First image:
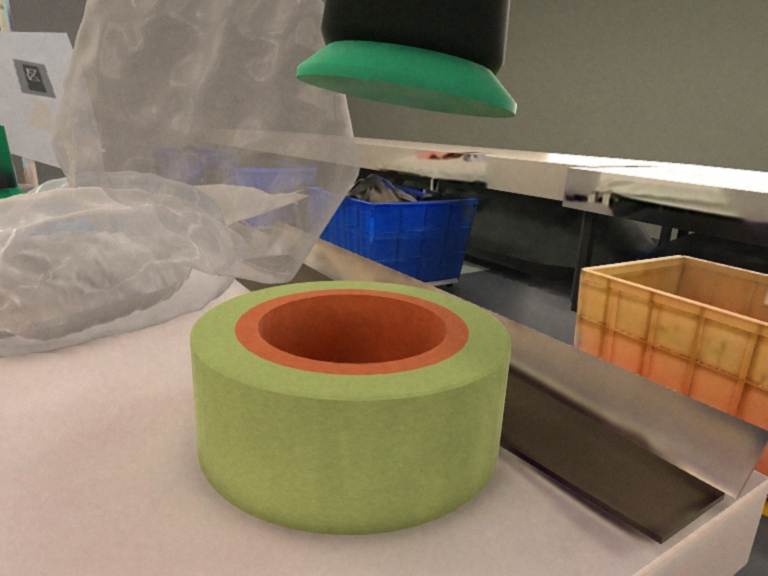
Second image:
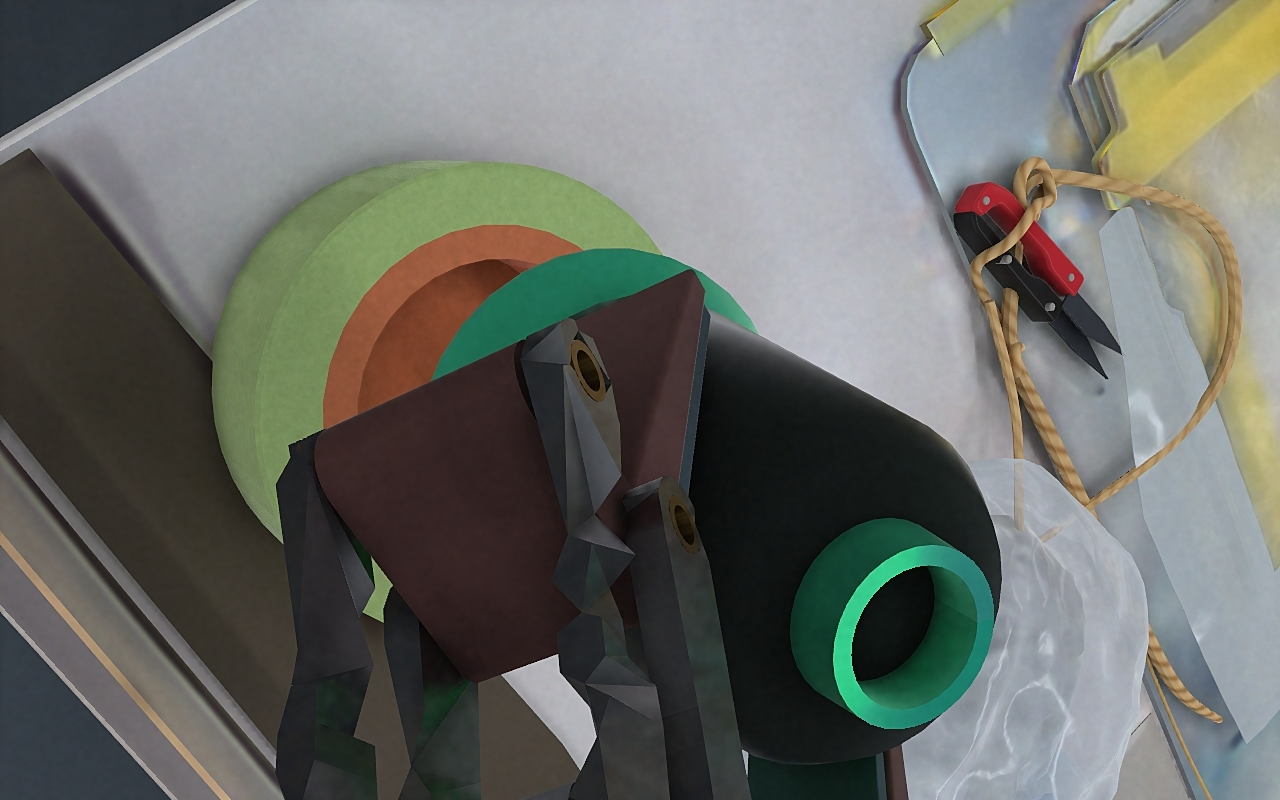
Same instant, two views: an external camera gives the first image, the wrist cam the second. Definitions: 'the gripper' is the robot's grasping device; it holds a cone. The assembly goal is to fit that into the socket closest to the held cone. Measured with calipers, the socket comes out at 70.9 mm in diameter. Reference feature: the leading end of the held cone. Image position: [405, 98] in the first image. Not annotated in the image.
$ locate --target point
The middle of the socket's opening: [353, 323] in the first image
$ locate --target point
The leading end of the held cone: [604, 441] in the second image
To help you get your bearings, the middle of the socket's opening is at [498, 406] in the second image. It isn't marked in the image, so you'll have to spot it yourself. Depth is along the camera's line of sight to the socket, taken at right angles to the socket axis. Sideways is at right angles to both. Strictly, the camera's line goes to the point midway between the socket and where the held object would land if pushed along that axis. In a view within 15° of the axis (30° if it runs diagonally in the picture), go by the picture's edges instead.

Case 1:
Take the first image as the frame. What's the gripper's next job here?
Tilt the cone's tail end 7.0° to the left and 2.0° toward the viewer, pivoting on its leading end. Move the cone 14.9 mm to the left and 8.4 mm away from the viewer. Then push it straight in.
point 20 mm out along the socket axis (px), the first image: [355, 271]
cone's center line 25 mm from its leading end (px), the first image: [420, 13]
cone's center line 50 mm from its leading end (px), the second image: [729, 522]
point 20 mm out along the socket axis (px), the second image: [534, 421]
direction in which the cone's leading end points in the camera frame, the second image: [-0.39, -0.21, 0.90]
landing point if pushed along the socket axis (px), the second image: [440, 375]
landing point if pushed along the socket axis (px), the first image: [393, 333]

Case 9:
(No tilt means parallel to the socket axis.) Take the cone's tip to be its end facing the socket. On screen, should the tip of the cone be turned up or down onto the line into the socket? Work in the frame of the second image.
down

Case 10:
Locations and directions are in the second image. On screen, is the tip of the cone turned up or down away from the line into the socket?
up
